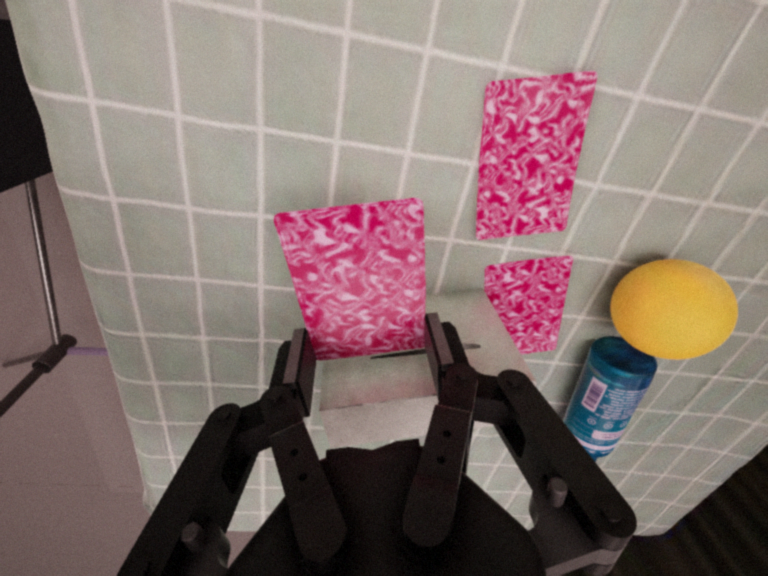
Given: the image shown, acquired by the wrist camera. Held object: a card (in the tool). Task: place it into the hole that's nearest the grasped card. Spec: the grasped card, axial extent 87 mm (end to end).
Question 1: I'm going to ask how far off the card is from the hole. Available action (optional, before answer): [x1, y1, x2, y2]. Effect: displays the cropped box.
[180, 80, 580, 480]
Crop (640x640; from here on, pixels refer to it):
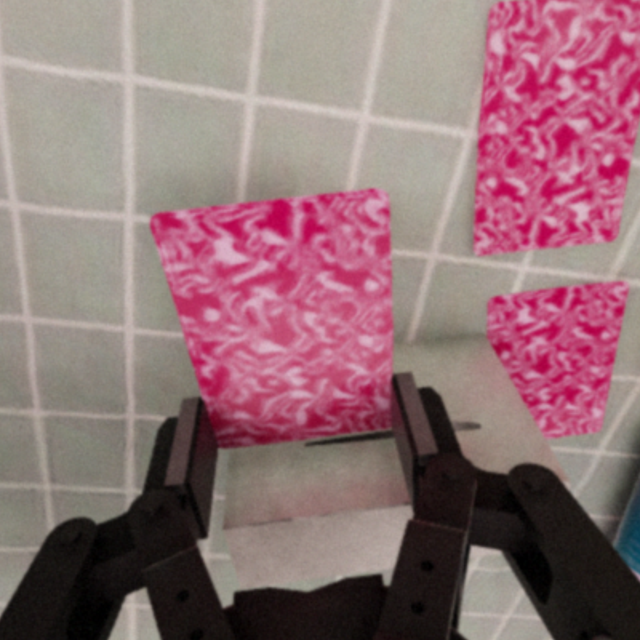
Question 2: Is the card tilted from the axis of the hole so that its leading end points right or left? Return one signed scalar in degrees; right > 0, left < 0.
-1
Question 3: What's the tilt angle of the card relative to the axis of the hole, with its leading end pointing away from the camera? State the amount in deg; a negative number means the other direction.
+7
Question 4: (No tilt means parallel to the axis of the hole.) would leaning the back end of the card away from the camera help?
yes
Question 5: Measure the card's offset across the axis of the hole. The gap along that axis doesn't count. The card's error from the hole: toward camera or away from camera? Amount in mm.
Toward camera, 12 mm.
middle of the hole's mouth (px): (392, 432)
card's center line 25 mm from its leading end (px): (298, 386)
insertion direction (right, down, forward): [0.09, 0.83, 0.55]
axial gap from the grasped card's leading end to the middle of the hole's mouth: 12 mm
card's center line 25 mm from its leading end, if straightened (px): (296, 379)
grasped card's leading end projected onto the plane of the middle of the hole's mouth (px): (310, 464)
